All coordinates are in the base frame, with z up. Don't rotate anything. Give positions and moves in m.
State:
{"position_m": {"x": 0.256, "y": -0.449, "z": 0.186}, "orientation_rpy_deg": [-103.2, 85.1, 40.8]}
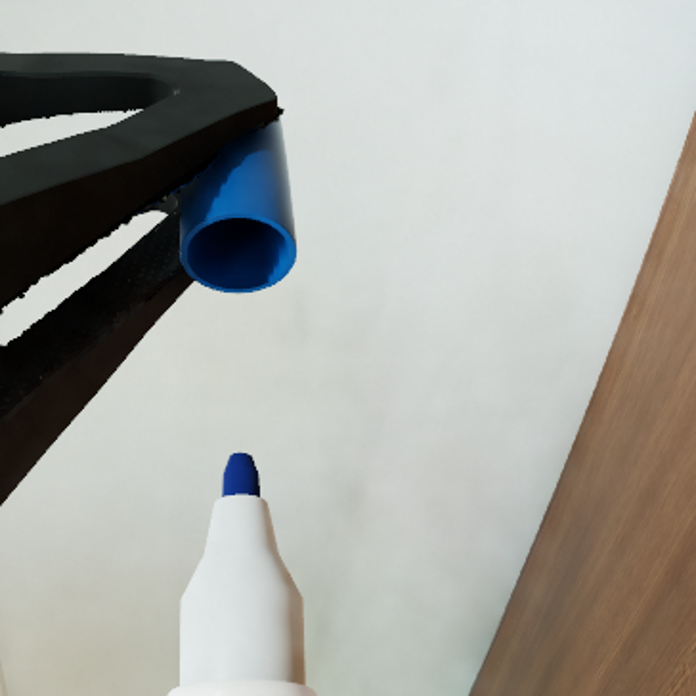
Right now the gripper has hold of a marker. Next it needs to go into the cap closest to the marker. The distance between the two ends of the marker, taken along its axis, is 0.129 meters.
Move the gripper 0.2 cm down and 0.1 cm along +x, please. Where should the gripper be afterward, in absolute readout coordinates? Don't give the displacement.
{"x": 0.257, "y": -0.449, "z": 0.184}
